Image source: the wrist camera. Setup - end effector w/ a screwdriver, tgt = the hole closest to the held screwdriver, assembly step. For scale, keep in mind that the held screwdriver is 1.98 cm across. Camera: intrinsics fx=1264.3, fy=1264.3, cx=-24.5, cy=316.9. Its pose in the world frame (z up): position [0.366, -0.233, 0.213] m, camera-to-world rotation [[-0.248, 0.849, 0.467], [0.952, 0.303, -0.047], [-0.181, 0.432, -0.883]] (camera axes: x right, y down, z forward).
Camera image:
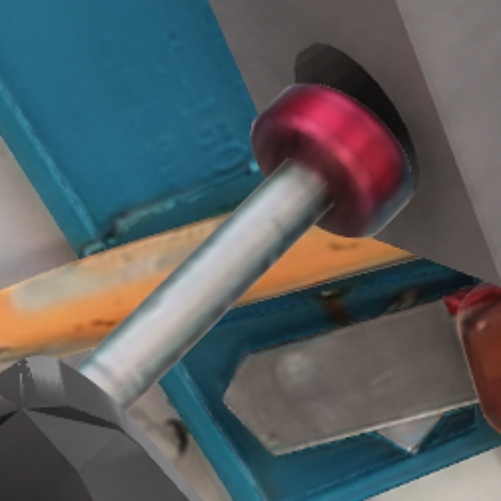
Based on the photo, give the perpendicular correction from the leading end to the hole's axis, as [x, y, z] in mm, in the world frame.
[1.3, -1.4, -3.6]
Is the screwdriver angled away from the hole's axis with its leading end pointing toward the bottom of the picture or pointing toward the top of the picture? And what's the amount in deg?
Up, 11°
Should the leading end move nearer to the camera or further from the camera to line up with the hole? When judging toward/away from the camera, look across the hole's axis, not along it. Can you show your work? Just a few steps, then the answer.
Leading end at x=348, y=142, hole at x=354, y=125
Gap along the axis ≈ 3.6 mm
Pushed straight in, it lands at x=372, y=127
Its miss has a component of 13.8 px nearer to the camera
Scale that way ≈ 3.63 px/mm
Offset = 13.8 / 3.63 = 3.8 mm
Final answer: Further
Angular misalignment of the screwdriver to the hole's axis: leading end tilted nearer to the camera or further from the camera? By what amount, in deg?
Further, 5°
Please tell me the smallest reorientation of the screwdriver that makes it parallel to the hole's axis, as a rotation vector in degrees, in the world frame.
[9, 3, -7]
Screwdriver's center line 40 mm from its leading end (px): x=119, y=370
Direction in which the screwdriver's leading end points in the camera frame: [0.71, -0.68, 0.19]
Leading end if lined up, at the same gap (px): x=330, y=140
